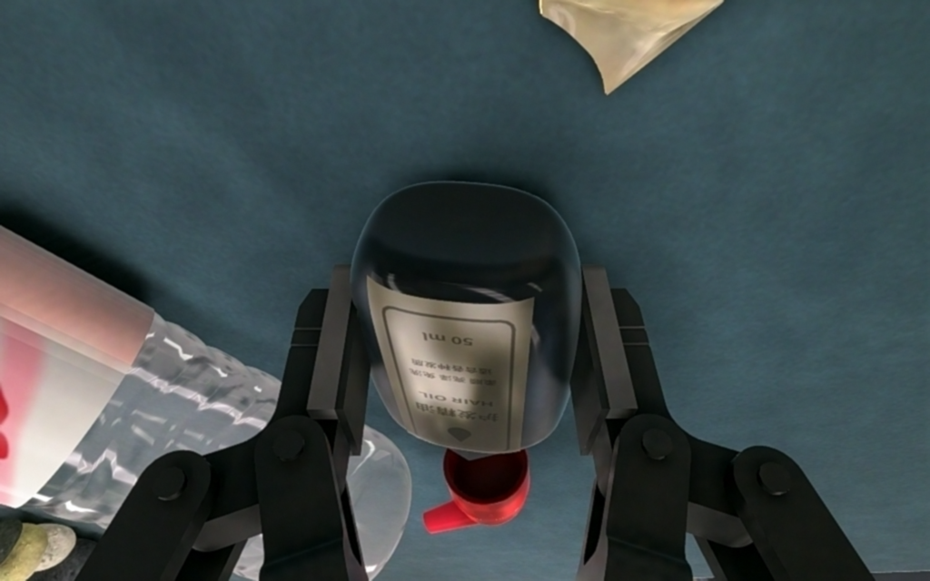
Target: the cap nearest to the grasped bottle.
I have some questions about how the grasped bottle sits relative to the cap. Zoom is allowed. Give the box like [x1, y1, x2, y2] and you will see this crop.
[260, 190, 610, 540]
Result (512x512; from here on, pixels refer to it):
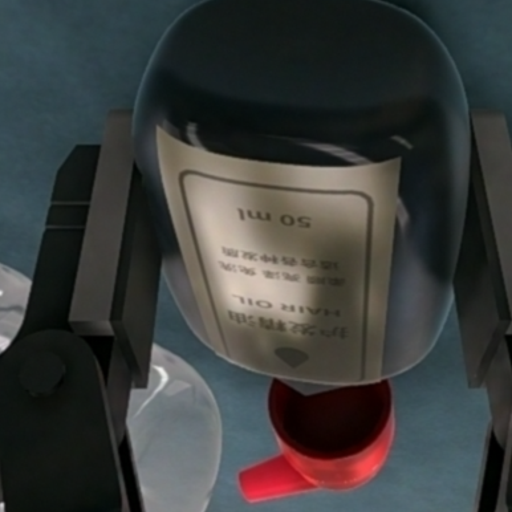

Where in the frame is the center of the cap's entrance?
(329, 397)

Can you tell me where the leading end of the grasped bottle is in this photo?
(315, 337)

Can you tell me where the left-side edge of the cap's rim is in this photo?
(275, 410)

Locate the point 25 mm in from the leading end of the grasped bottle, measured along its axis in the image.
(311, 283)

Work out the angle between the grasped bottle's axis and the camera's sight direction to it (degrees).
23.9 degrees

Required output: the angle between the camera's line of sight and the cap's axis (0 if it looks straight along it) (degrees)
24.4 degrees

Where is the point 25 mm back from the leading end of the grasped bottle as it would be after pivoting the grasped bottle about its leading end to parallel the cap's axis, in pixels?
(301, 275)

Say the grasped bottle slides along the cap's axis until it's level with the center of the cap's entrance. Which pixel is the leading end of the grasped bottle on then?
(330, 403)

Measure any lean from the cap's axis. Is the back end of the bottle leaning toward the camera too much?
Yes

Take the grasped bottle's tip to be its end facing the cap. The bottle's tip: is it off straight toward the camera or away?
Away, by 4.9°.

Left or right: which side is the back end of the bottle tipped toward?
Right

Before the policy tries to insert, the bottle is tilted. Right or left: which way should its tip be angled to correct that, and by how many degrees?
Right, 3.5 degrees

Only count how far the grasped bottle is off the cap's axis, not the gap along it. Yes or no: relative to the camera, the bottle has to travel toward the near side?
No

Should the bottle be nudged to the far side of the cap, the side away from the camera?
Yes
